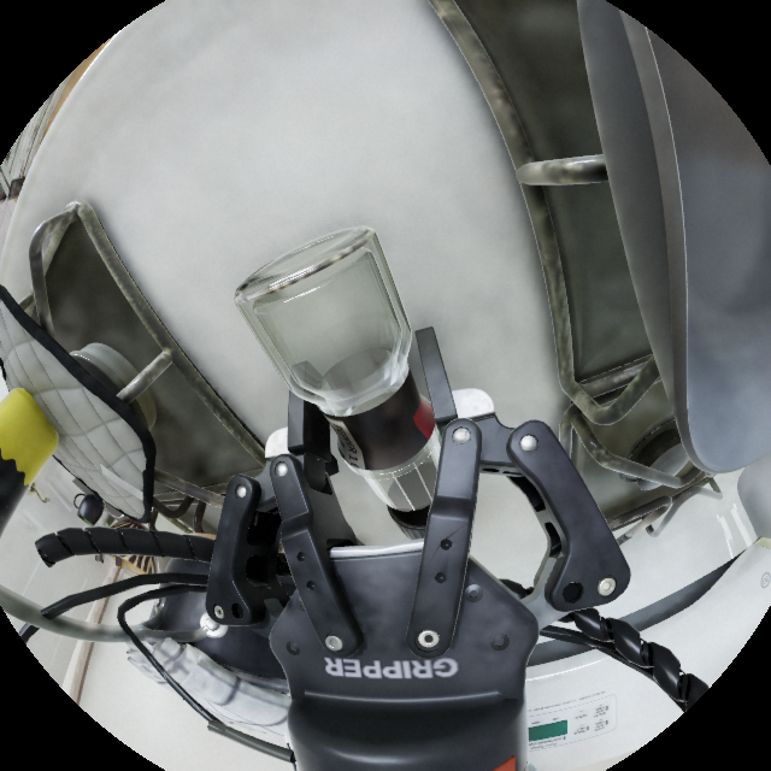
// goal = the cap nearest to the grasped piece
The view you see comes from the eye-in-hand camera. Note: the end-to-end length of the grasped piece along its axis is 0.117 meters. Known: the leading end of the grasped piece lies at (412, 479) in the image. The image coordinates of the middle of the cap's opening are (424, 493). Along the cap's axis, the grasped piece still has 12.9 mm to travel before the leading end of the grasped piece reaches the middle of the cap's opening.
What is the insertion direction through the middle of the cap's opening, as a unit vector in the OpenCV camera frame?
[0.34, 0.76, 0.56]

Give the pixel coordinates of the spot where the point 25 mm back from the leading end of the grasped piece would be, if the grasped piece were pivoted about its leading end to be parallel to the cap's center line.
(396, 449)

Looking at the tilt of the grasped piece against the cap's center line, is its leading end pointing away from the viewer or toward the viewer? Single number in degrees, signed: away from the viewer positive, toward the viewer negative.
3

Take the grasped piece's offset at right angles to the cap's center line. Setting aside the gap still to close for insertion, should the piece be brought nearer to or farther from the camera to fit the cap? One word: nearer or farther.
nearer

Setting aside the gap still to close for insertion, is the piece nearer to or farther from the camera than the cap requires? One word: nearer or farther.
farther

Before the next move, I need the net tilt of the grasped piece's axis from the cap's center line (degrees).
3 degrees
